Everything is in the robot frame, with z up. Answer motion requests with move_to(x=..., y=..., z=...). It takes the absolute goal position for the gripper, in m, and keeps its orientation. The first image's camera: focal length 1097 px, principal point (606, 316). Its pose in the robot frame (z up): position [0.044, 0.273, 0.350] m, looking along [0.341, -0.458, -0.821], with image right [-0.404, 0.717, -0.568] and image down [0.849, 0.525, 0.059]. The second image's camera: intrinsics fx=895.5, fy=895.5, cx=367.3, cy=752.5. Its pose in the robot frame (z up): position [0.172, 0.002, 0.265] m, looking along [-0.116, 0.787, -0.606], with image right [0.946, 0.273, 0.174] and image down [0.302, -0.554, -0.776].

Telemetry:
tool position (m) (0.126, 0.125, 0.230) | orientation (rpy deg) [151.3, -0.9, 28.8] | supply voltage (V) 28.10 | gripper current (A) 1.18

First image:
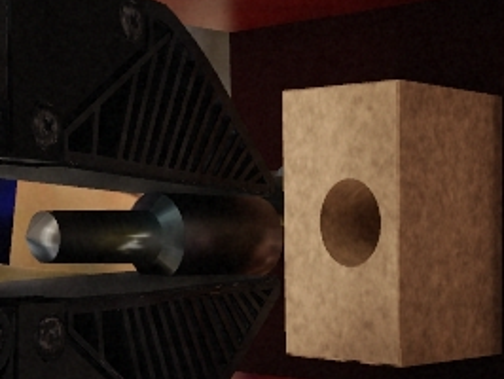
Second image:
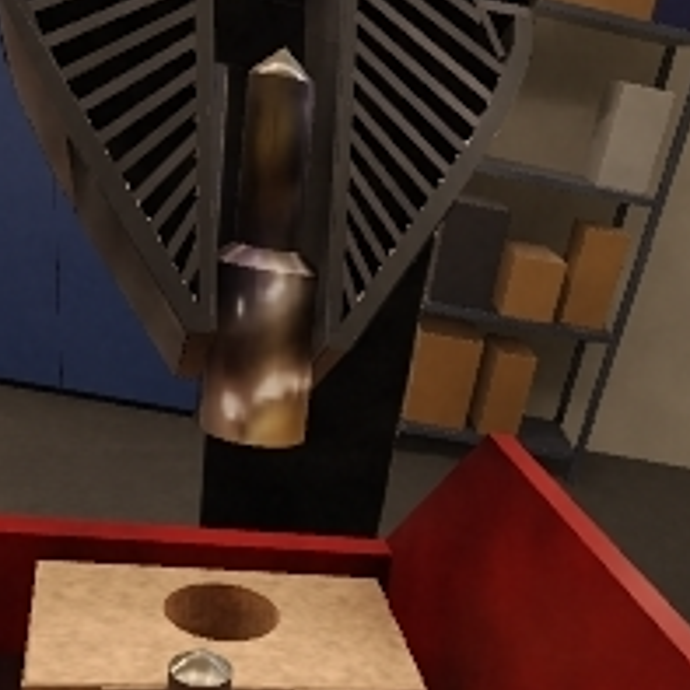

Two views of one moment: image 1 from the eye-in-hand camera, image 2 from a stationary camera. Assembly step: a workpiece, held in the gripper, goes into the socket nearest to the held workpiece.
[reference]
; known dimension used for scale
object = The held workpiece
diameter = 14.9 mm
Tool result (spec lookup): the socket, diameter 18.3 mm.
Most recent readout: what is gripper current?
1.18 A

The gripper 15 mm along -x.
move_to(x=0.111, y=0.125, z=0.230)
